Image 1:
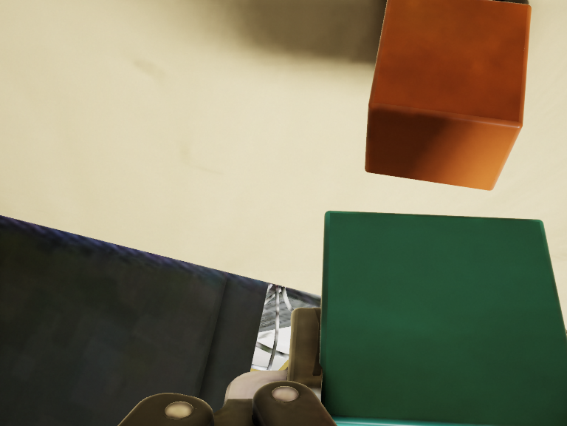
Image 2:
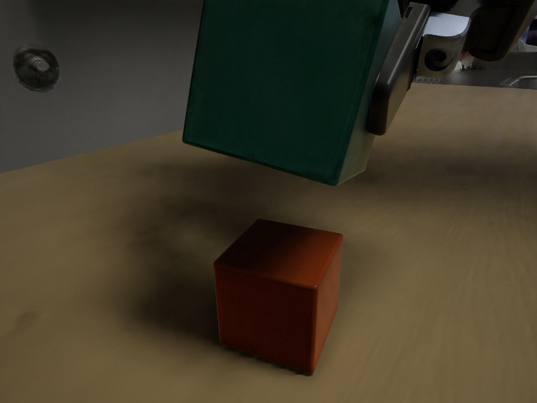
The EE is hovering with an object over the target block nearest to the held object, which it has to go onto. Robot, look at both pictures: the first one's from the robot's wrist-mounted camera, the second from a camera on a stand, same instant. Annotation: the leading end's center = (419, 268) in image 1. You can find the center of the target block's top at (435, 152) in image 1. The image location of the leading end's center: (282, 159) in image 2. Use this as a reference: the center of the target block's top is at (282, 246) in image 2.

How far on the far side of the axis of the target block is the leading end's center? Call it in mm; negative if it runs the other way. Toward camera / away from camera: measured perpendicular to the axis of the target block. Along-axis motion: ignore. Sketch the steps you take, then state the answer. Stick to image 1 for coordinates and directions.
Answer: Image 1: leading end at (419, 268), target block at (435, 152)
Image 2: leading end at (282, 159), target block at (282, 246)
Let g be the gap along the axis, d the offset away from image 1's camera, and s the offset to the right in image 1
s ≈ 0.0 mm
In image 1 it looks 30.0 mm out along the axis: 0.88 g + 0.48 d = 30.0
In image 2 it looks 29.9 mm out along the axis: 0.86 g - 0.49 d - 0.16 s = 29.9
Solving: g = 34.4 mm, d = -0.6 mm
Answer: -0.6

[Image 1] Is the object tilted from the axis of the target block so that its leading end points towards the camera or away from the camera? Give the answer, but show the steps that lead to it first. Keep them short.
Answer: If it were straight, the object would be seen about 71° from end-on
It's seen about 59° from end-on
Its tail end leans 71 - 59 = 12° towards the camera, so its leading end points away from the camera
Answer: Away

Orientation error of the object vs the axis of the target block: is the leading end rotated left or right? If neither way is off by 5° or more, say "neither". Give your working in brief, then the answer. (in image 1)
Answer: Leading end at (419, 268)
30 mm back along its center line: (425, 377)
If it were straight, that would be at (403, 383)
The difference has a component of 20.6 px right
At about 4.29 px/mm, that's 20.6 / 4.29 = 4.8 mm
Its tail end leans asin(4.8 / 30) = 9° that way, so its leading end points left
Answer: Left

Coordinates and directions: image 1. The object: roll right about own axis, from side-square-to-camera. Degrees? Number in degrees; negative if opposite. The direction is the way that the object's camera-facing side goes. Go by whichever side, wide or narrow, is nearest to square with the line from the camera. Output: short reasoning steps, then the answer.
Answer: Across its leading end, its midline runs from (322, 263) to (518, 272)
Square to the camera, that would run from (323, 271) to (521, 264)
So it's rolled about 10° right
Answer: 10
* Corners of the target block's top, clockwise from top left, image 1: (367, 105), (526, 126), (493, 193), (362, 173)
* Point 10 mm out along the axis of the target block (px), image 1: (430, 184)
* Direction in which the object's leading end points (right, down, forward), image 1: [0.07, -0.81, 0.59]
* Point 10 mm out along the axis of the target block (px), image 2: (282, 223)
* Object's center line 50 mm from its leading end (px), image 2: (317, 2)
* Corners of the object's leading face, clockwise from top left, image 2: (179, 142), (249, 141), (365, 172), (335, 188)
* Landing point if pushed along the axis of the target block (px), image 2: (282, 245)
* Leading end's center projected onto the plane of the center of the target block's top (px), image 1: (435, 152)
